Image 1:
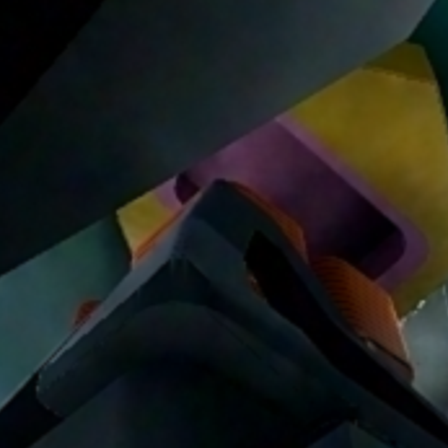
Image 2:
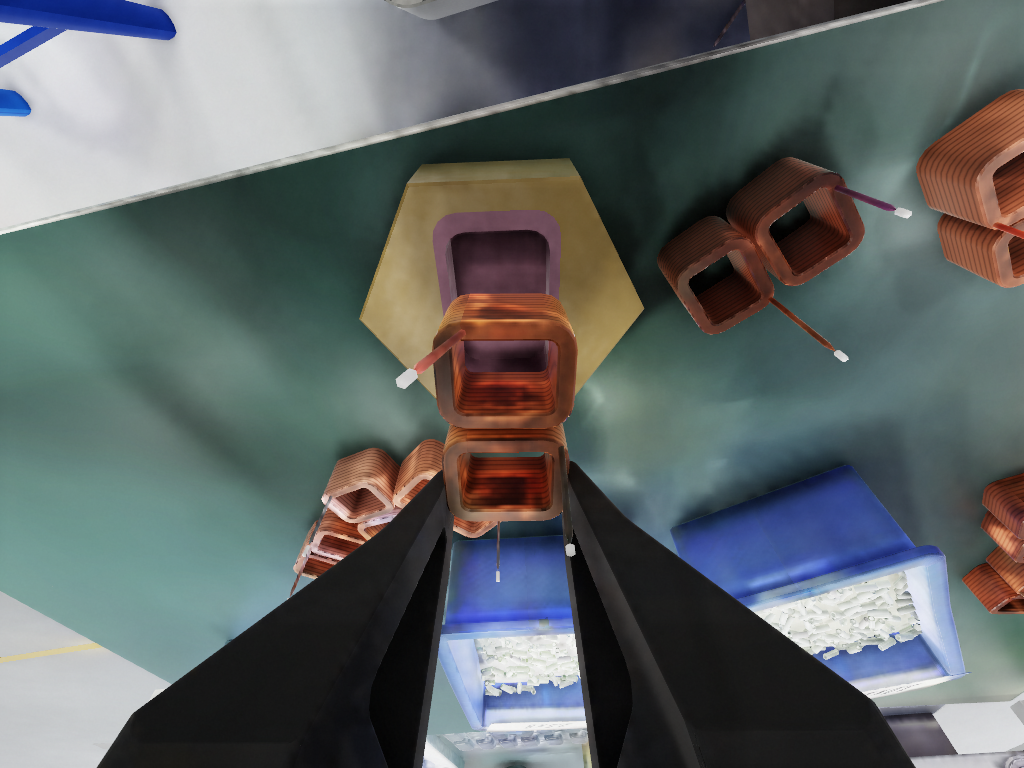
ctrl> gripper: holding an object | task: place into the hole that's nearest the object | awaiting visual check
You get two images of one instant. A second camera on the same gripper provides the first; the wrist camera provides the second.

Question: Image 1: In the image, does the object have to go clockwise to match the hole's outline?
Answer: No.

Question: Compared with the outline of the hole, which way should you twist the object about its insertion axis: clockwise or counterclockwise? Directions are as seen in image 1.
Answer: Twist it counterclockwise.

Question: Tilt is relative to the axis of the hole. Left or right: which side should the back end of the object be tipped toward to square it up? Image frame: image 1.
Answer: Left

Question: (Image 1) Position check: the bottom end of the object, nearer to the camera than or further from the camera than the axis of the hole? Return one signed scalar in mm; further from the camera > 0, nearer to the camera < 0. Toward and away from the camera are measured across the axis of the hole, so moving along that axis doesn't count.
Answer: -2.1

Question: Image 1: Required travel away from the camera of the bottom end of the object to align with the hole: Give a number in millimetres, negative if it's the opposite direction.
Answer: 2.1

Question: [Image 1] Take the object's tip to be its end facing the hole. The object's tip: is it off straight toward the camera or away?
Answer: Toward, by 7°.

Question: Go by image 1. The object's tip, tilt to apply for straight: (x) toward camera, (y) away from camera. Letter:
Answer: y
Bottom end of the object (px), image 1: (266, 284)
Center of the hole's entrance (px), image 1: (291, 217)
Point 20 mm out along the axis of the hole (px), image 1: (291, 262)
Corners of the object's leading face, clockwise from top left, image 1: (118, 261), (224, 166), (403, 303), (300, 381)
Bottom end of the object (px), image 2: (506, 389)
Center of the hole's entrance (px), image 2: (500, 314)
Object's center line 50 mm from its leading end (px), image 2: (502, 525)
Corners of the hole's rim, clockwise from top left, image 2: (442, 233), (550, 228), (547, 379), (462, 381)
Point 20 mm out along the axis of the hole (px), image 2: (500, 347)
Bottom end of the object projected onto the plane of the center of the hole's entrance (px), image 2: (506, 328)
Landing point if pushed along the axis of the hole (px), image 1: (271, 208)

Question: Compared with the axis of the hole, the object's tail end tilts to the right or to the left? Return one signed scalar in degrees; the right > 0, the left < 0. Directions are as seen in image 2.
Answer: -1
